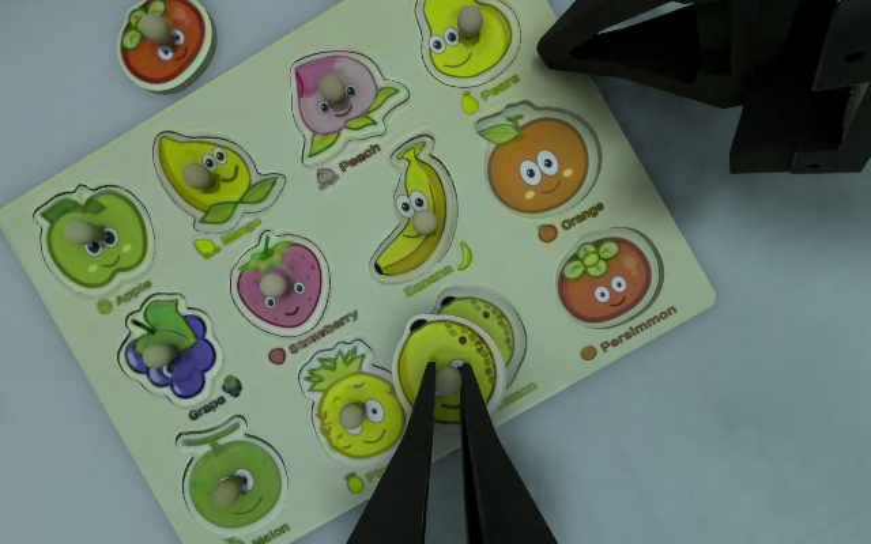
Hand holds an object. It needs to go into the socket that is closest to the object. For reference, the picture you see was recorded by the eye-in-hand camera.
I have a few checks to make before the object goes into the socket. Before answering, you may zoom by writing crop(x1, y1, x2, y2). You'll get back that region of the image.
crop(330, 220, 570, 460)
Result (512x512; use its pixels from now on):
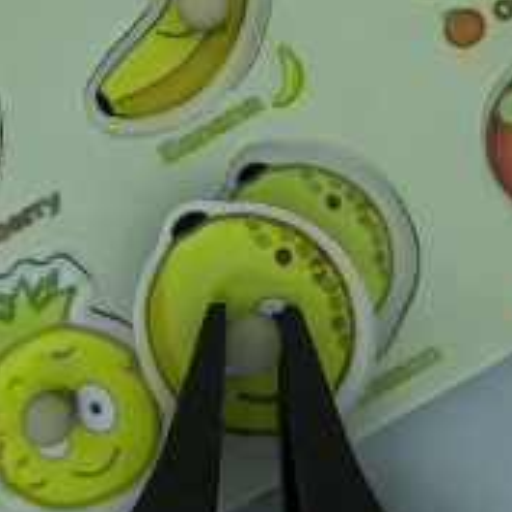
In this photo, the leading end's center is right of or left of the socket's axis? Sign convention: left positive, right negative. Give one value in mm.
15.9
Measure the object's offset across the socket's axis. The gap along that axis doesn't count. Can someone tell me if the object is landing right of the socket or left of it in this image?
It's landing left of it.
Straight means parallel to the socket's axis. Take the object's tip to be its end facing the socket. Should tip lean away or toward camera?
toward
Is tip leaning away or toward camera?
away
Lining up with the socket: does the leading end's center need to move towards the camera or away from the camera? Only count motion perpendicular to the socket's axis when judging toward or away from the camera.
Towards
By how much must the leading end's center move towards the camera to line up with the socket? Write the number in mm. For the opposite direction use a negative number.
7.2
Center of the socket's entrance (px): [309, 256]
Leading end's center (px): [252, 324]
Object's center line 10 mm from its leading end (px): [254, 338]
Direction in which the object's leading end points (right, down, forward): [0.02, 0.07, 1.00]
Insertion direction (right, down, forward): [0.02, -0.01, 1.00]
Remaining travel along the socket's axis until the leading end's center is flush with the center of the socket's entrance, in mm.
Hard to tell from nearly end-on: roughly 10 to 26 mm. A look from the side would settle it.
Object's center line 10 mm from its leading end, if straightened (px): [253, 342]
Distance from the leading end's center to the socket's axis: 17.5 mm
